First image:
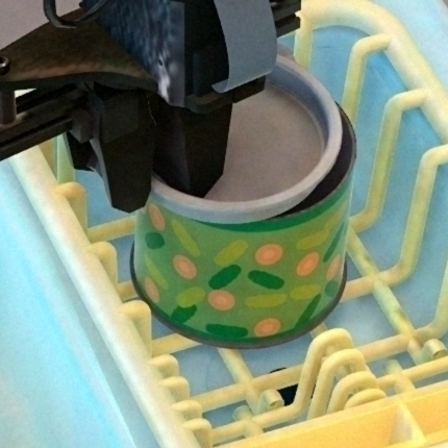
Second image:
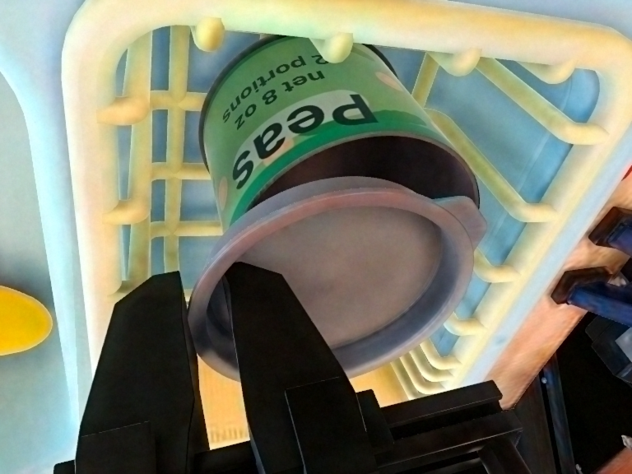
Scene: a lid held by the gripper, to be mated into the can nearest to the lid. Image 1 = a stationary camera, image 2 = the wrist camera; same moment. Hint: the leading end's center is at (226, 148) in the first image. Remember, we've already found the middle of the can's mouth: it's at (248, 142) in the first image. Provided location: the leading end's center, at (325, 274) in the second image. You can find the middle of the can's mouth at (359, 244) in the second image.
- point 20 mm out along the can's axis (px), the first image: (252, 93)
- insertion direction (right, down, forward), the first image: [-0.09, 0.68, 0.73]
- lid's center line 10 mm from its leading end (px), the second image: (337, 306)
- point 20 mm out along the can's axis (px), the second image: (388, 305)
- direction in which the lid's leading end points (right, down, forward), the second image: [-0.25, -0.68, 0.69]
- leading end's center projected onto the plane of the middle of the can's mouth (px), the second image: (319, 259)
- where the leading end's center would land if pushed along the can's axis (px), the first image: (225, 161)
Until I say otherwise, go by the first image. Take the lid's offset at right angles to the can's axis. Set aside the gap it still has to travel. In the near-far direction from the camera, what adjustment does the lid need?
Move it farther from the camera.
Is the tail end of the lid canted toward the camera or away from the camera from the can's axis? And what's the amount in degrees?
toward, 1°
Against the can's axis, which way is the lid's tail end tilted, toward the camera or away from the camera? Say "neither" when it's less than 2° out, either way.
neither
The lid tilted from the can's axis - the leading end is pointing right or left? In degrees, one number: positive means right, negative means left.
0
